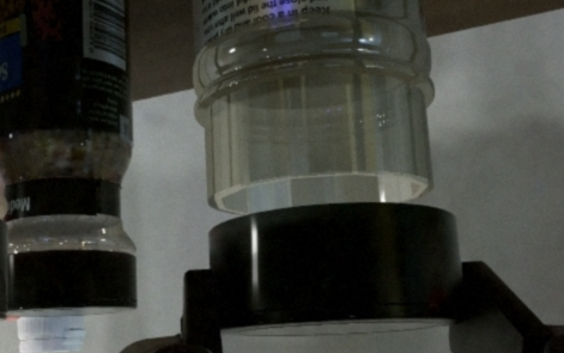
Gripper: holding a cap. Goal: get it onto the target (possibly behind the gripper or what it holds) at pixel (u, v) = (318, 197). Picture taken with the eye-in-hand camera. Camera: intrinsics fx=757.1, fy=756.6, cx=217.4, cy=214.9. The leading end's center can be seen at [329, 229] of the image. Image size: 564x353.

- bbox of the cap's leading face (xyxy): [208, 201, 456, 249]
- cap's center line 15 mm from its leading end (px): [334, 296]
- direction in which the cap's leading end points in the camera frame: [-0.03, -0.98, 0.21]
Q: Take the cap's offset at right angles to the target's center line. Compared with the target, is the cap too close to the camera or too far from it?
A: Too close
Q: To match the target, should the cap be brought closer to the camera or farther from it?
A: Farther
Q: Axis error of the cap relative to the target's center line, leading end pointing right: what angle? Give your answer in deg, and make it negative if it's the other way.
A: 0
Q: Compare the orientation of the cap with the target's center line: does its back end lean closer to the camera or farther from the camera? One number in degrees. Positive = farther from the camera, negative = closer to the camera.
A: -2
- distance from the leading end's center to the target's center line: 2.9 mm
